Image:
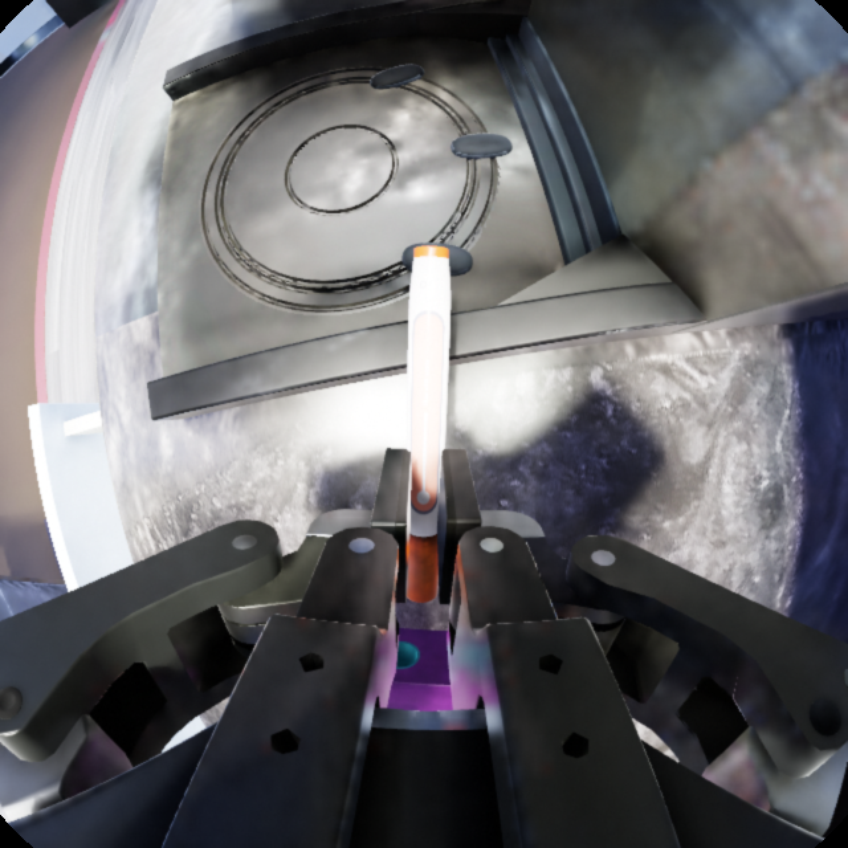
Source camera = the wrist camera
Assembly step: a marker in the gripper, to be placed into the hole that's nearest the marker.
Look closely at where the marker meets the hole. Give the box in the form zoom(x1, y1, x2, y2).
zoom(260, 470, 540, 750)
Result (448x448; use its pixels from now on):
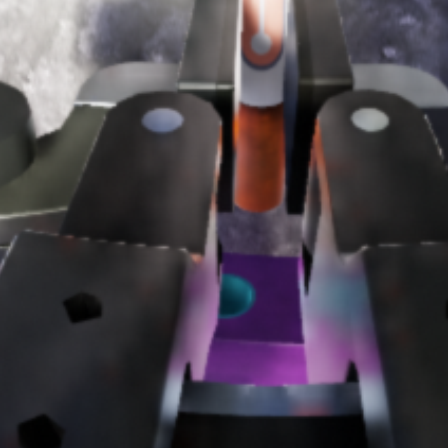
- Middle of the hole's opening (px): (223, 295)
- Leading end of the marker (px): (257, 195)
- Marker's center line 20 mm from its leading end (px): (260, 110)
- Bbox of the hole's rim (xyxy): [196, 276, 251, 315]
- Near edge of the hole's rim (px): (223, 315)
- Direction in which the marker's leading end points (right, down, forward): [-0.03, 0.96, 0.28]
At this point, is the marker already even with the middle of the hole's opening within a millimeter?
No
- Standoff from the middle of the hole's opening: 25 mm
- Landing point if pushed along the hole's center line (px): (256, 282)
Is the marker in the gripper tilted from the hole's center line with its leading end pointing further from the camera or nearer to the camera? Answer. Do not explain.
Further
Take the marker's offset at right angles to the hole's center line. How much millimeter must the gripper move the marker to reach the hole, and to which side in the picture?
7 mm to the left
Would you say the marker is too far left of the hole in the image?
No
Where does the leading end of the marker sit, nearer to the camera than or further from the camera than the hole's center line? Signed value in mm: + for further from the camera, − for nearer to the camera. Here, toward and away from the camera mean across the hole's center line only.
4
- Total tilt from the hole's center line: 2 degrees
